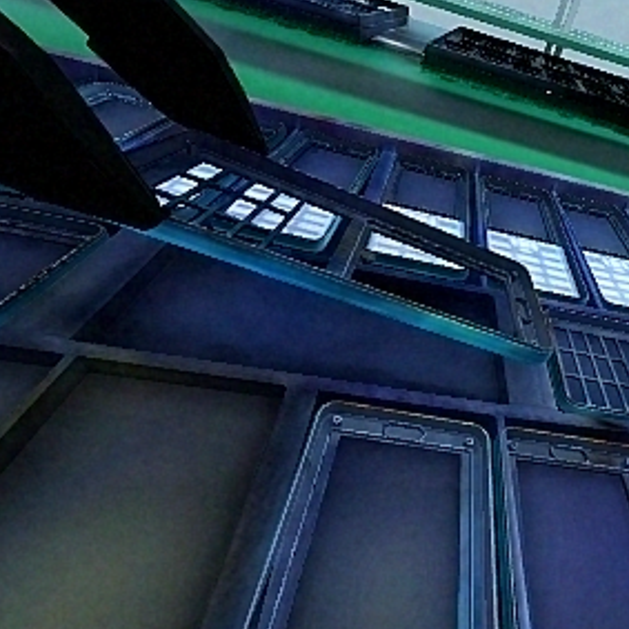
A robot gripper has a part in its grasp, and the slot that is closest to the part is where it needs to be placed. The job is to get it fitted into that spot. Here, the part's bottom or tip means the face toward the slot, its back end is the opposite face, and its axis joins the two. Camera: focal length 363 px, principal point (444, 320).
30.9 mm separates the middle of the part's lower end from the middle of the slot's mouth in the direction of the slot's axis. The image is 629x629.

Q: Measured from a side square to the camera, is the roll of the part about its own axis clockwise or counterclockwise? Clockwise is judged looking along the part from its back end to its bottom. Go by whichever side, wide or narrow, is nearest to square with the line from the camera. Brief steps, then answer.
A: Across its bottom, its midline runs from (139, 173) to (528, 318)
Square to the camera, that would run from (133, 175) to (527, 315)
So it's rolled about 2° clockwise
Final answer: clockwise
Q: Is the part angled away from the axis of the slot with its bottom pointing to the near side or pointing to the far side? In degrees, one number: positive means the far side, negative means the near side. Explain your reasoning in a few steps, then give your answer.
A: If it were straight, the part would be seen about 54° from end-on
It's seen about 59° from end-on
Its back end leans 59 - 54 = 5° to the far side, so its bottom points to the near side
Final answer: -5
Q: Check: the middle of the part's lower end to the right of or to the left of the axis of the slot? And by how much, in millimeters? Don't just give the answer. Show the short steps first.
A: Bottom at (359, 255), slot at (328, 311)
Gap along the axis ≈ 30.9 mm
Pushed straight in, it lands at (354, 320)
Its miss has a component of 26.0 px right
Scale that way ≈ 2.69 px/mm
Offset = 26.0 / 2.69 = 9.7 mm
Final answer: right, 9.7 mm
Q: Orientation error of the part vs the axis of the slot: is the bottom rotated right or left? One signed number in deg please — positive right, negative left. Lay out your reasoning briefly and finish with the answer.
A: Bottom at (359, 255)
10 mm back along its center line: (368, 229)
If it were straight, that would be at (361, 229)
The difference has a component of 6.7 px right
At about 3.3 px/mm, that's 6.7 / 3.3 = 2.0 mm
Its back end leans asin(2.0 / 10) = 12° that way, so its bottom points left
Final answer: -12
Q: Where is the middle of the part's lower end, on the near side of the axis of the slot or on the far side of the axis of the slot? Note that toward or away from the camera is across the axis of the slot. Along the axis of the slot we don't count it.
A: near side
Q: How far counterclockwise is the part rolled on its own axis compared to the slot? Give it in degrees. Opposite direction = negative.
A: -1
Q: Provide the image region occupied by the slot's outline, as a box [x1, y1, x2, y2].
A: [63, 233, 510, 405]
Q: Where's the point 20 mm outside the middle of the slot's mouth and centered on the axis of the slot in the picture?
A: (329, 271)
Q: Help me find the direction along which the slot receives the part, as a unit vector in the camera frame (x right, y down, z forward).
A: [-0.22, 0.70, 0.68]
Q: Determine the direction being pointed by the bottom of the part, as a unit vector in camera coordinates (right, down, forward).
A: [-0.40, 0.72, 0.57]
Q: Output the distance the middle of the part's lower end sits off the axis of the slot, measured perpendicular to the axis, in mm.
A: 10.6 mm
